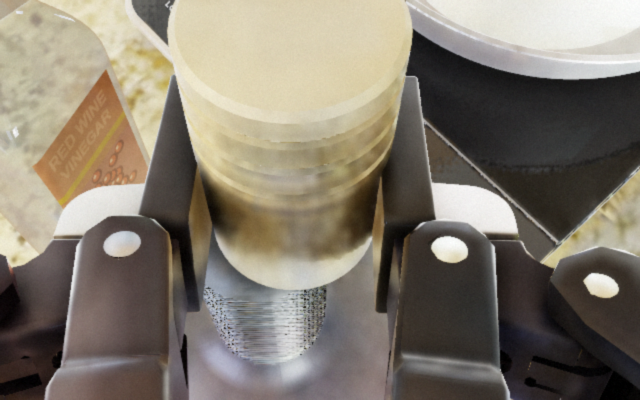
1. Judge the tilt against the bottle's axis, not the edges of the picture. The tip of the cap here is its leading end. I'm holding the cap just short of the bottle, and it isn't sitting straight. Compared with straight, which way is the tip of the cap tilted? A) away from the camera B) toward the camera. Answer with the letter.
B

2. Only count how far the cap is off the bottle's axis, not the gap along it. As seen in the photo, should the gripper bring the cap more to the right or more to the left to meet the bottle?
It should bring it more to the left.

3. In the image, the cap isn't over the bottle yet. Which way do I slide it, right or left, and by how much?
Left, 7.2 mm

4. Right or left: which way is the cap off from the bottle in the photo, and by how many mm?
Right, 7.2 mm
